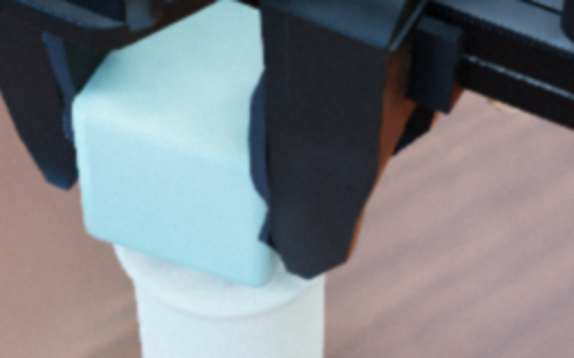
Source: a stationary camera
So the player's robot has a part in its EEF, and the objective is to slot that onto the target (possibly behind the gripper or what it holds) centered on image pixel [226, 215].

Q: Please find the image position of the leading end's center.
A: (210, 196)
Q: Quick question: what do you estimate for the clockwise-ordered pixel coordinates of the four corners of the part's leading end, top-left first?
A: (159, 101), (336, 154), (266, 299), (80, 239)
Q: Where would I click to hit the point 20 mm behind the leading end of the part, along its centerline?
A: (207, 89)
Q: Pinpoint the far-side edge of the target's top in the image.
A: (222, 125)
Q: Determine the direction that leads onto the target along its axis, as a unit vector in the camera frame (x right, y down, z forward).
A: [0.03, 0.57, 0.82]
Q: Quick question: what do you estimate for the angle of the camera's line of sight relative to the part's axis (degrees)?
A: 39.3°
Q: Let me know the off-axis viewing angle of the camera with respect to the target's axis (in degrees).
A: 38.0°
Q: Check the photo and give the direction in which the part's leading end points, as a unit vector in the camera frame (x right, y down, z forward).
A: [0.01, 0.58, 0.81]
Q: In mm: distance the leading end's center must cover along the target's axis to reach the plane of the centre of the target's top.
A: 1.9 mm
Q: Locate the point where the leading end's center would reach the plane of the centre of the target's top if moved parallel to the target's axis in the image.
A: (211, 205)
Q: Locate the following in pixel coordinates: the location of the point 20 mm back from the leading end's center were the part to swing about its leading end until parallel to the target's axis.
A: (205, 90)
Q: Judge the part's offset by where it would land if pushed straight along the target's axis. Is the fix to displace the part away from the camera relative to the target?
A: No
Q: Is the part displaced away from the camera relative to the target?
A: Yes
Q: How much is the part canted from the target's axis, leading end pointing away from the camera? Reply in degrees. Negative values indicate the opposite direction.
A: -0.7
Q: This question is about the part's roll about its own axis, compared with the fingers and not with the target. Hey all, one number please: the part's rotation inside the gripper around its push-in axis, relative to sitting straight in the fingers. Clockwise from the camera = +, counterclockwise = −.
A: -6.4°
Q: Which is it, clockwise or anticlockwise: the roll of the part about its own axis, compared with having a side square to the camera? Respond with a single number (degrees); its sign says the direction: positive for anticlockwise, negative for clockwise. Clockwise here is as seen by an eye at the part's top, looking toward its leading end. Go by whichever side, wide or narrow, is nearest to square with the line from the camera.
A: -23.7
